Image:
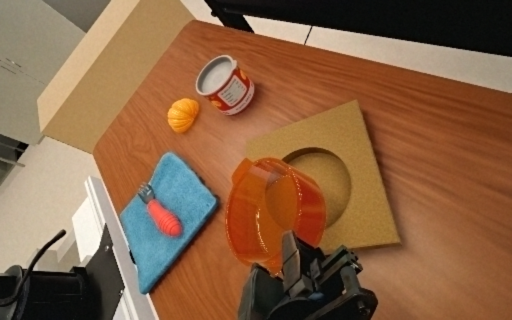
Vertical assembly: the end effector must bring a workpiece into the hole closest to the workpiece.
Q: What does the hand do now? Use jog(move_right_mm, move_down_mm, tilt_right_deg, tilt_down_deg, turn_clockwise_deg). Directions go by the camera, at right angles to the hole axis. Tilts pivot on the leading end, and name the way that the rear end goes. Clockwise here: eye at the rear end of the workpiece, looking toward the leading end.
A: jog(12.7, -28.4, 15, -2, 0)
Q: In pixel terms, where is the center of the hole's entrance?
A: x=304, y=188
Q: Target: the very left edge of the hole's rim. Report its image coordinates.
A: x=265, y=196
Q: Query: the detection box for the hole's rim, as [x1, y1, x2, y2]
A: [265, 147, 351, 234]
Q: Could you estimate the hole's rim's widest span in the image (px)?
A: 91
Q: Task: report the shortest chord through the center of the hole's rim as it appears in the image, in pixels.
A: 82
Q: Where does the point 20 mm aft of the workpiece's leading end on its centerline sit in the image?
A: x=272, y=212
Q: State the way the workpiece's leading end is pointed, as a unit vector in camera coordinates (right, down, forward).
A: [0.73, 0.29, 0.62]
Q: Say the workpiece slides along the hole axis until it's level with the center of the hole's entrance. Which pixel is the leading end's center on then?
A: x=294, y=219
